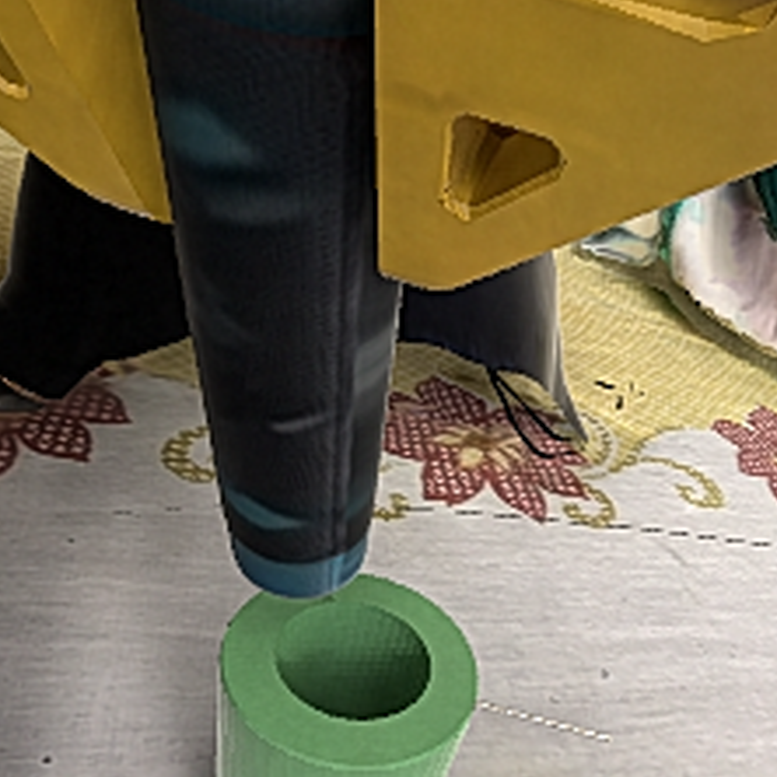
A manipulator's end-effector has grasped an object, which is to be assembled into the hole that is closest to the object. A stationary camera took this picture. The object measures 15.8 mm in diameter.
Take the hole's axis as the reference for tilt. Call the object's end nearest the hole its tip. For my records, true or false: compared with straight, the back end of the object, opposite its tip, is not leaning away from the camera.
True
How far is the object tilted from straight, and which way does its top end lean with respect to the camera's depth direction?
13.6 degrees, top end toward the camera
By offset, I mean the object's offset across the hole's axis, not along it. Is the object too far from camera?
Yes
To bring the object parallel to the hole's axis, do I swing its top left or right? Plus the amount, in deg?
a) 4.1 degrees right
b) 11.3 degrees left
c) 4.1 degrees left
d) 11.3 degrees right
a
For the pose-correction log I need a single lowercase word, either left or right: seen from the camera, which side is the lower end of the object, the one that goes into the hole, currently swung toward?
right
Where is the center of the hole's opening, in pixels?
x=354, y=656
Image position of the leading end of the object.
x=300, y=544
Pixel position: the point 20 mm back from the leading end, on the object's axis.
x=297, y=406
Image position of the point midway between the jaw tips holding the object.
x=308, y=197
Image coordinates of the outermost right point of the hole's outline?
x=431, y=669
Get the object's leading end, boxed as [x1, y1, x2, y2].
[232, 494, 367, 600]
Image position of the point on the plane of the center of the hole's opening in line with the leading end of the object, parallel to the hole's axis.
x=293, y=604
